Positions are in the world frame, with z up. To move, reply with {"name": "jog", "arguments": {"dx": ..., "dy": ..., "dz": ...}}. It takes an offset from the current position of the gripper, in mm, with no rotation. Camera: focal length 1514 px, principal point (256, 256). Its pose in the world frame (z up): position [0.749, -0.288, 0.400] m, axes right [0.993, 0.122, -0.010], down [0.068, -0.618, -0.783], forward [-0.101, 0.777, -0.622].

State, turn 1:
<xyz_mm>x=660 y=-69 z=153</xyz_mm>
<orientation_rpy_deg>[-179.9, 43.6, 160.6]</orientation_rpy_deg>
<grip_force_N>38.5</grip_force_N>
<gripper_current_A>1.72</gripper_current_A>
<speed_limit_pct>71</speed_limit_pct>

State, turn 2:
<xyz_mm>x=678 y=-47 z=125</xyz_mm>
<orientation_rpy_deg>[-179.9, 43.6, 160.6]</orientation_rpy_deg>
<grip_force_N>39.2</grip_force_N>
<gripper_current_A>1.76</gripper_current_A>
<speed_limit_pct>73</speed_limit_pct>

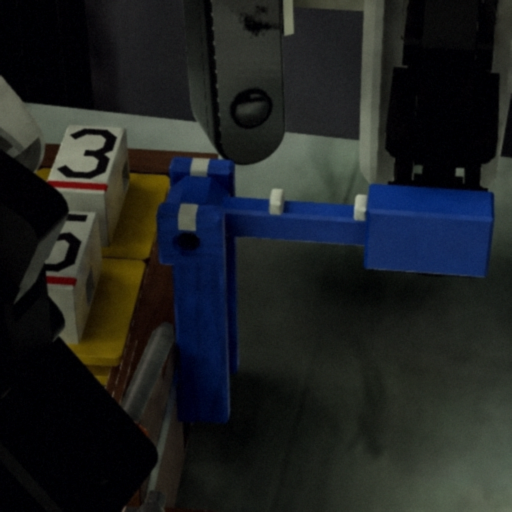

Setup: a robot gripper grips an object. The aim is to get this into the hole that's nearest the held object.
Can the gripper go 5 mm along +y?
{"name": "jog", "arguments": {"dx": 0, "dy": 5, "dz": 0}}

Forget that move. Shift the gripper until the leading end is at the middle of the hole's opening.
{"name": "jog", "arguments": {"dx": -1, "dy": 39, "dz": -3}}

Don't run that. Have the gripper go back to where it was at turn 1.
{"name": "jog", "arguments": {"dx": -18, "dy": -22, "dz": 28}}
